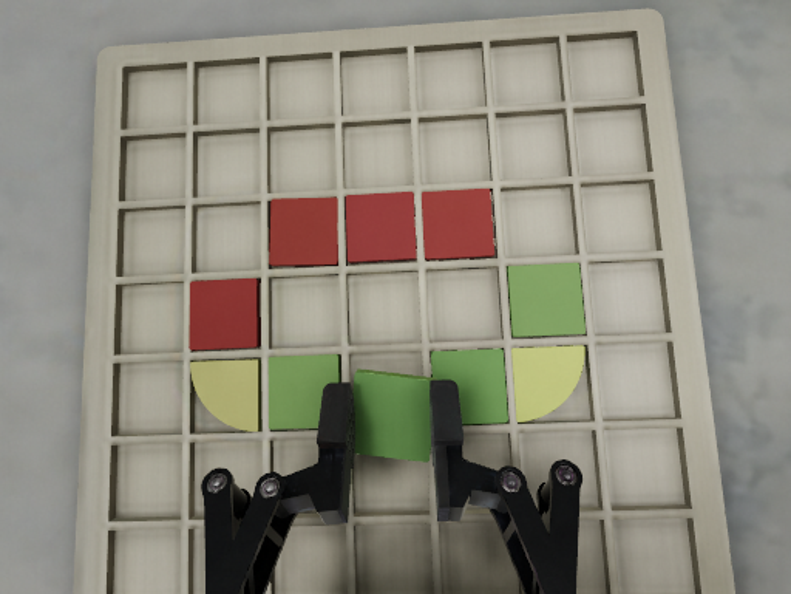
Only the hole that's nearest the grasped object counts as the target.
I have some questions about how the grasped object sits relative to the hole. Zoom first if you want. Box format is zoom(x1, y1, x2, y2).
zoom(290, 290, 470, 470)
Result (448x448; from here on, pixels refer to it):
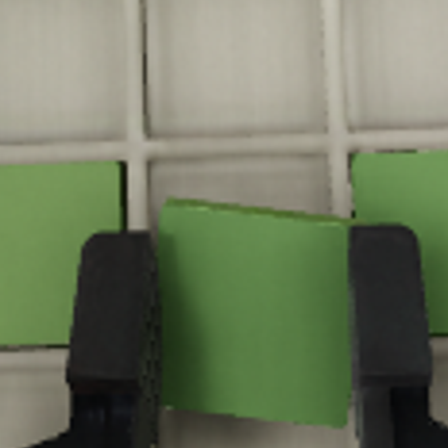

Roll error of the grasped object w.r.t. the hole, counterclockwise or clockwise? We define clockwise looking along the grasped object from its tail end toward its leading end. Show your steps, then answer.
Across its leading end, its midline runs from (153, 294) to (357, 319)
Matched to the hole, that would run from (153, 310) to (358, 303)
So it's rolled about 9° clockwise
So: clockwise

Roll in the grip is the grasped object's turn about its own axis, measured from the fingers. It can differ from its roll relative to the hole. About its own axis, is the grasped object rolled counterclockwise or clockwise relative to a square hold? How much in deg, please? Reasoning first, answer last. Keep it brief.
Across its leading end, its midline runs from (153, 294) to (357, 319)
Square in the fingers, that would run from (153, 309) to (358, 304)
So it's rolled about 9° clockwise
So: 9° clockwise

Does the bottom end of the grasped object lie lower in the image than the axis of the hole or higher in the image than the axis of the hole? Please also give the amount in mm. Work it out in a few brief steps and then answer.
Leading end at (255, 306), hole at (240, 249)
Gap along the axis ≈ 17.8 mm
Pushed straight in, it lands at (262, 286)
Its miss has a component of 37.5 px toward the bottom of the picture
Scale that way ≈ 7.1 px/mm
Offset = 37.5 / 7.1 = 5.3 mm
So: 5.3 mm lower

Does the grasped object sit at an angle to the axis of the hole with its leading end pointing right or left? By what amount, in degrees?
Unclear from this view: somewhere between 6° left and 28° right. A closer look or another angle would help.
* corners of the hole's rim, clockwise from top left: (144, 159), (329, 151), (338, 341), (150, 347)
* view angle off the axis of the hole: 7°
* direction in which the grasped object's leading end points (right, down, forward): [0.03, -0.09, 1.00]
